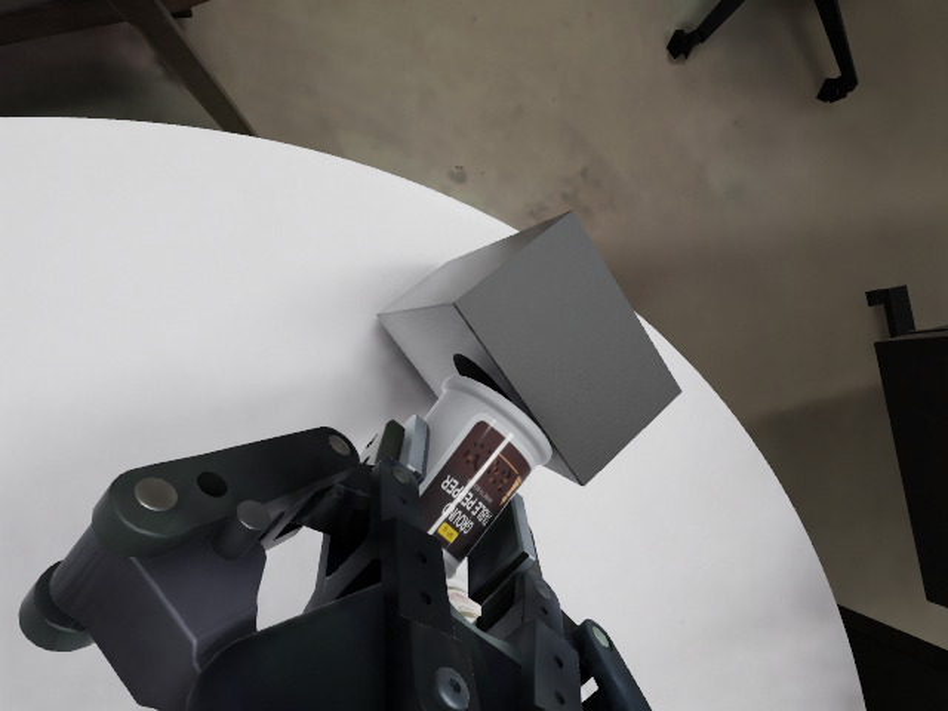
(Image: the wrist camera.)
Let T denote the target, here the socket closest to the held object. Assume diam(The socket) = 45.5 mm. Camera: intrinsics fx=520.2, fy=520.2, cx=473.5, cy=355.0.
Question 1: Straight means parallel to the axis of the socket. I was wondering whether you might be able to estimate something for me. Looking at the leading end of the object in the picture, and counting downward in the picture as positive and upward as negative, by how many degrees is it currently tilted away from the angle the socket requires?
-11°
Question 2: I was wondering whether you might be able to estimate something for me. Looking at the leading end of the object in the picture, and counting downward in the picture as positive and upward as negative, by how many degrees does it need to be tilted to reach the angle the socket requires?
+11°
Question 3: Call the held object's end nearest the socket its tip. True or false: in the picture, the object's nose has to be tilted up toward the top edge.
False
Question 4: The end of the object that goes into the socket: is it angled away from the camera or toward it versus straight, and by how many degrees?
Away from the camera, 4°
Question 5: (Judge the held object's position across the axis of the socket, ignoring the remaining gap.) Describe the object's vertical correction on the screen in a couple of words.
Move it up
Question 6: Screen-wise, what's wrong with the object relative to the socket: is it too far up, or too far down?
It's too far down on the screen.
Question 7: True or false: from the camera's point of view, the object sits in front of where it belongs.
True
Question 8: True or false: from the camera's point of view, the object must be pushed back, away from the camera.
True
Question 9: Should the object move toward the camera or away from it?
away
